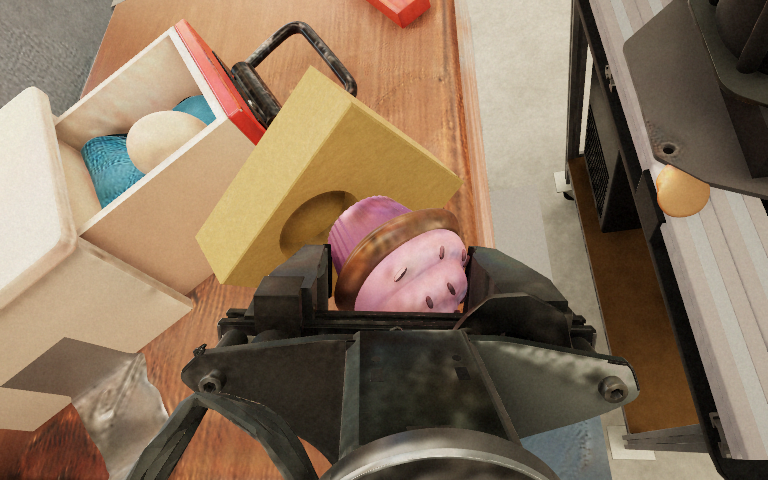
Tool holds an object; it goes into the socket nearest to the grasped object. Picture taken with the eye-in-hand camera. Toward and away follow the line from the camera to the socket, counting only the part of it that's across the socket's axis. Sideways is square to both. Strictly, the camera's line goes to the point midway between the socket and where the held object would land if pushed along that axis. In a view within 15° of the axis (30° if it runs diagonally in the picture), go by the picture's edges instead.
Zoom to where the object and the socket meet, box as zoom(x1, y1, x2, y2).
zoom(180, 10, 570, 400)
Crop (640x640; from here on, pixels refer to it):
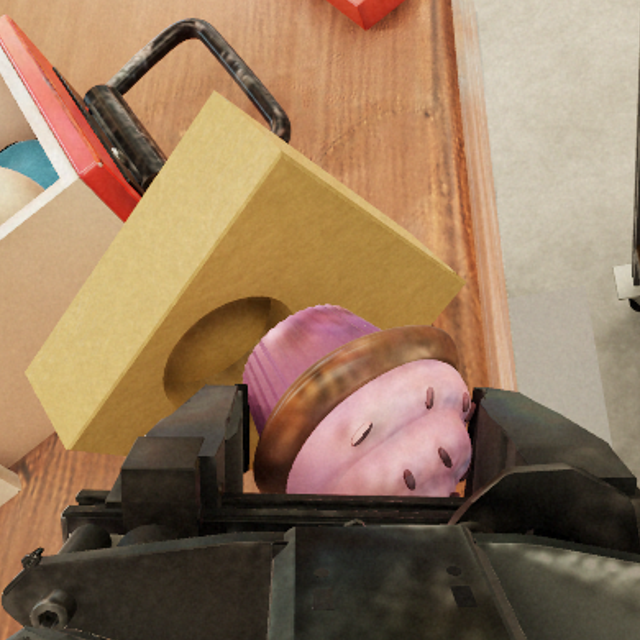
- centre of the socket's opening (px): (232,357)
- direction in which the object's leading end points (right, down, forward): [-0.56, -0.67, 0.49]
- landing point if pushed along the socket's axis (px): (250,299)
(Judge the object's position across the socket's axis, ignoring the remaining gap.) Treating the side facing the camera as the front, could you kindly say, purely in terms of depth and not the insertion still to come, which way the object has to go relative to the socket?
Toward the back
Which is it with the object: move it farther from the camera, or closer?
Move it farther from the camera, 14 mm.
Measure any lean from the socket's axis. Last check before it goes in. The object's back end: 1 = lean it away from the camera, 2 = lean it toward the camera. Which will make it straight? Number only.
2
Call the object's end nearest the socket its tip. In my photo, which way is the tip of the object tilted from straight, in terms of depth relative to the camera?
Toward the camera
